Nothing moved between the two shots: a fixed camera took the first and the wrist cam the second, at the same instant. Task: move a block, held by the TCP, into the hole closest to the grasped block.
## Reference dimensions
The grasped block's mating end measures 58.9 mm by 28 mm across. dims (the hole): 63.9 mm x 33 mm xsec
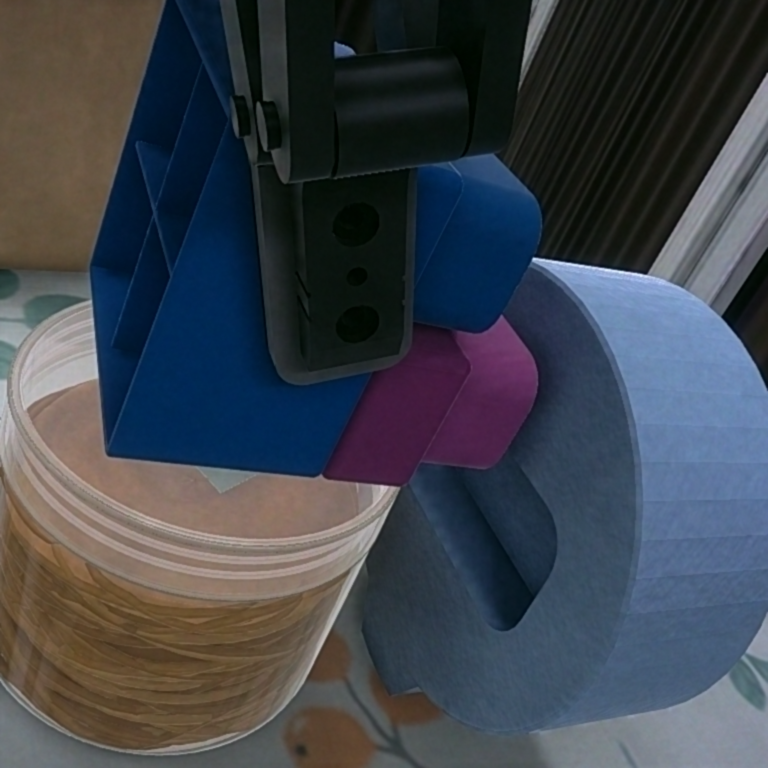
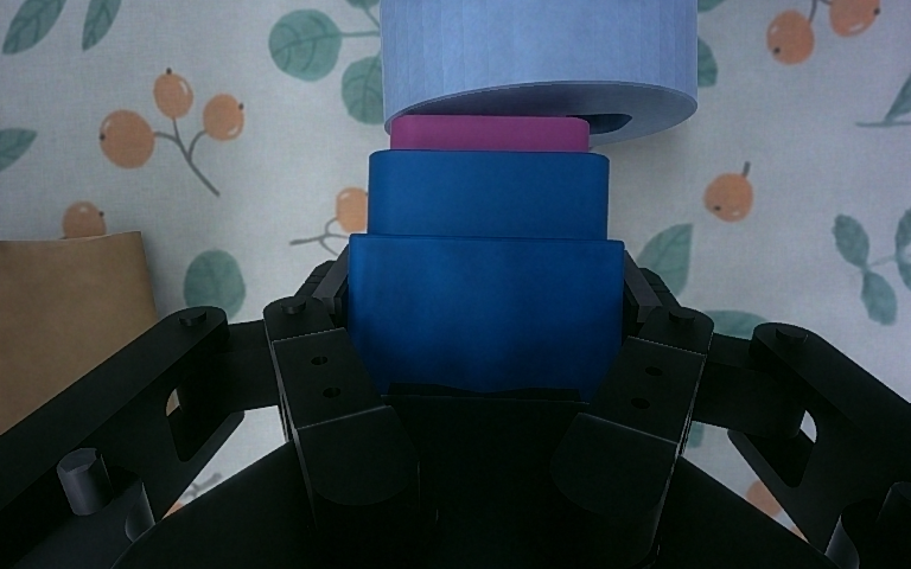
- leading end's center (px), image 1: (461, 348)
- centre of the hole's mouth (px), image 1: (466, 487)
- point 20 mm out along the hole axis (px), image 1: (389, 488)
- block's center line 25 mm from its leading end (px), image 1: (361, 328)
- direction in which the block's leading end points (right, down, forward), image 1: [0.86, 0.15, 0.49]
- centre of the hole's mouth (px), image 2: (534, 127)
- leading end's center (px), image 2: (488, 128)
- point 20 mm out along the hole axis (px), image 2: (535, 185)
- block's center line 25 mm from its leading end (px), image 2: (486, 209)
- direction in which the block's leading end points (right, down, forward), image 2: [0.03, -1.00, 0.00]
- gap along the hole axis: 5.0 mm
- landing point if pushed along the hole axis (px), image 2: (488, 111)
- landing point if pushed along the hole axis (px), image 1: (479, 350)

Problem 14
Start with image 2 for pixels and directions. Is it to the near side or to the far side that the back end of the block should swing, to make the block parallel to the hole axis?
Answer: far side

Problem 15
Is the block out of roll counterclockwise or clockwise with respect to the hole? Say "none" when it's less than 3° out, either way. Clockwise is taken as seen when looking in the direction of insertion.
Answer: none

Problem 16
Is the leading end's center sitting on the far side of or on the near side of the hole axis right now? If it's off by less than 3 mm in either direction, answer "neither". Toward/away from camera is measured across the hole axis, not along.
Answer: near side

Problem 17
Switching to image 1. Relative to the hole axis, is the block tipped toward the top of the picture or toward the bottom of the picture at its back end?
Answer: up

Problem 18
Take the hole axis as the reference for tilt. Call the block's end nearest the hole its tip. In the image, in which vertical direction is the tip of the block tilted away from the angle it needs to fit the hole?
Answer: Down
